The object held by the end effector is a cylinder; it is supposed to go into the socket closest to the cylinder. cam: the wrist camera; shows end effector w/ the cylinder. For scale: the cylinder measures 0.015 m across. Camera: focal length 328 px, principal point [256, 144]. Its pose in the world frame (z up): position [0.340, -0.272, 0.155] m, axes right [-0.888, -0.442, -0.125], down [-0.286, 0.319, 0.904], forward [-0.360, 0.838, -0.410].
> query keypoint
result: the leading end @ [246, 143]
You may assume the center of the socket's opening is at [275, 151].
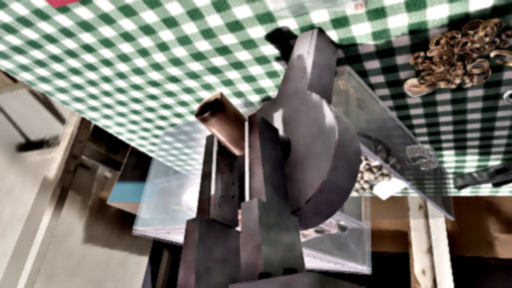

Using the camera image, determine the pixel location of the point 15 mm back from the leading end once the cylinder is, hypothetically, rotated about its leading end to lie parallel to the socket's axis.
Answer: [221, 129]
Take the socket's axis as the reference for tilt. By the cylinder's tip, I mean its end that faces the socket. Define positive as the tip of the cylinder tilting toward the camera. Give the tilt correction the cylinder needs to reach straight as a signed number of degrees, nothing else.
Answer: -7
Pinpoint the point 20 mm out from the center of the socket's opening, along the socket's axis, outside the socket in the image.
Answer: [244, 134]
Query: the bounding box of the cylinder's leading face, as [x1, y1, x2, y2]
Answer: [233, 130, 260, 156]
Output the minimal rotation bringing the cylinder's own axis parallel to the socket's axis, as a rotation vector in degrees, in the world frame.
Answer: [-6, -15, 1]
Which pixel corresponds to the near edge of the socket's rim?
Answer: [287, 158]
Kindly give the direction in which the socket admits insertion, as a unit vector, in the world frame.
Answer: [-0.94, 0.35, 0.00]
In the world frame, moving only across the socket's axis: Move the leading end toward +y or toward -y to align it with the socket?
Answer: -y
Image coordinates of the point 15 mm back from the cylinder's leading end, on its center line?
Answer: [224, 121]
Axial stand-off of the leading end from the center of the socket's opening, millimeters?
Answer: 12 mm
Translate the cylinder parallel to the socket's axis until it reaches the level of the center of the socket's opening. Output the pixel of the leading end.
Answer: [264, 153]
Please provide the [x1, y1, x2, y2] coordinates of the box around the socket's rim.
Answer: [260, 133, 291, 170]
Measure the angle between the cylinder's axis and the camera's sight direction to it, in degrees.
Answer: 61
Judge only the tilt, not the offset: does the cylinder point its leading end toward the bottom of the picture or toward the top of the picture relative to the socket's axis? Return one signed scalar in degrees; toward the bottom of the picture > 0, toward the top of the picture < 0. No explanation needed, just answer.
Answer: 14
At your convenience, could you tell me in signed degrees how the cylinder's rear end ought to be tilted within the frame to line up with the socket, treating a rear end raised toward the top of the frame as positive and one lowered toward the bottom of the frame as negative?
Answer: -14°
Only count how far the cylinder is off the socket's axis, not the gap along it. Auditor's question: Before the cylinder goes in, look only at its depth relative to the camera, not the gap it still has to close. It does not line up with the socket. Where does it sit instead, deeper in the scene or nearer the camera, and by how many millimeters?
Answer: Deeper in the scene, 6 mm
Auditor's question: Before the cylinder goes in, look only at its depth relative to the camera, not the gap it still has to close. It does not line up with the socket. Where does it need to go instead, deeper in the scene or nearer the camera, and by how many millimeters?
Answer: Nearer the camera, 6 mm
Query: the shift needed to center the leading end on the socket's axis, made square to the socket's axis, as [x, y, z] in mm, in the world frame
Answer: [-2.4, -6.4, 0.7]
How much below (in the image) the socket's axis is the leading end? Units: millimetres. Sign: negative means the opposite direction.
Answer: 3
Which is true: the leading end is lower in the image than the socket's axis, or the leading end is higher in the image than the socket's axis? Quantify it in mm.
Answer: 3 mm lower
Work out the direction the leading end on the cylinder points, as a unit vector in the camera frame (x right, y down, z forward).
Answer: [0.60, 0.62, 0.51]
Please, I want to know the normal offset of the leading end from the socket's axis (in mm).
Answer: 7
